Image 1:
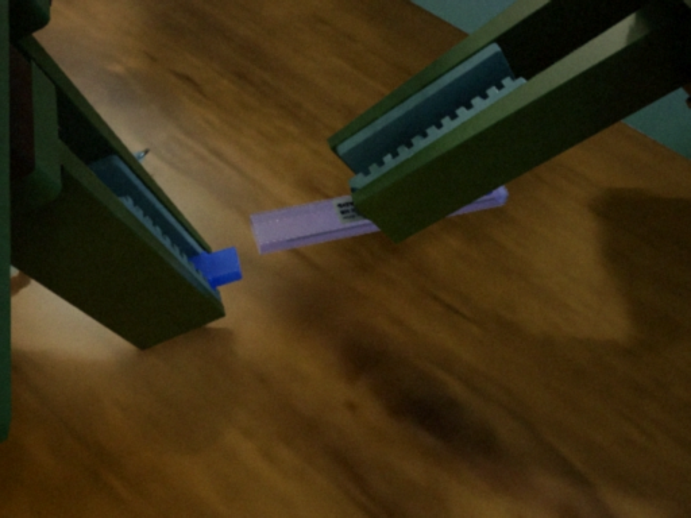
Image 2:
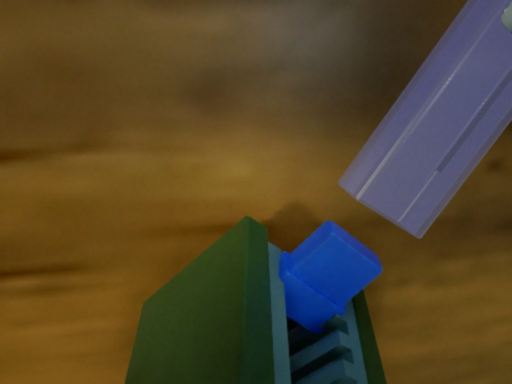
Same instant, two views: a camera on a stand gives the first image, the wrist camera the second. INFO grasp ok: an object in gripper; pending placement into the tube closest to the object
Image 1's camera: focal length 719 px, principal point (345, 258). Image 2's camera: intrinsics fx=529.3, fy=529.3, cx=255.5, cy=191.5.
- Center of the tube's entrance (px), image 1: (254, 234)
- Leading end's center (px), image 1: (238, 262)
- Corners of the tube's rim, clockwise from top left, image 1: (250, 215), (259, 244), (259, 253), (250, 225)
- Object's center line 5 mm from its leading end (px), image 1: (219, 268)
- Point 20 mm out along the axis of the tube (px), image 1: (176, 250)
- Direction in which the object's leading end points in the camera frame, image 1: [0.96, -0.29, 0.04]
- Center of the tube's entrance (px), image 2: (378, 211)
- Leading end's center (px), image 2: (356, 244)
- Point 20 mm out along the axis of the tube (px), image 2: (275, 349)
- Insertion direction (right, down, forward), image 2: [0.56, -0.81, -0.18]
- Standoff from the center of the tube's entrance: 5 mm
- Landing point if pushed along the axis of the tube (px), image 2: (382, 209)
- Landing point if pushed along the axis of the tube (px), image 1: (259, 258)

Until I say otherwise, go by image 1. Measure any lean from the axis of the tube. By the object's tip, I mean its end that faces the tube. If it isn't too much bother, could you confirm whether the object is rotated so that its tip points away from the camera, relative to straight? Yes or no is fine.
No

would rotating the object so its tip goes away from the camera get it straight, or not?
yes

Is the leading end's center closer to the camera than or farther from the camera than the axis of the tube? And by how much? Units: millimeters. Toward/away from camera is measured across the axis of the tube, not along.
1 mm farther

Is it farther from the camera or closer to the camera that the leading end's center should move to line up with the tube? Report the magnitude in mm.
1 mm closer

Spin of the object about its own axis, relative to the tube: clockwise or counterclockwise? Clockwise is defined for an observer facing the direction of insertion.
Counterclockwise

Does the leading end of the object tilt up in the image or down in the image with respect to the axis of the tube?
Up

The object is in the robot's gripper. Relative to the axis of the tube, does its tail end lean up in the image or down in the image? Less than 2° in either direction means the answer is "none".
Down

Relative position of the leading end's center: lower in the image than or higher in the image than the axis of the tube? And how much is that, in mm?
6 mm lower

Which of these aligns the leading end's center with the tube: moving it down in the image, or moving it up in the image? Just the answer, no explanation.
Up

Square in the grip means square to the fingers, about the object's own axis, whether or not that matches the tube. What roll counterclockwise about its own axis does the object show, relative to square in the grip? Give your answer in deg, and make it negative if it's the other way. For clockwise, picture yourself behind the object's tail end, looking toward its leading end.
6.6
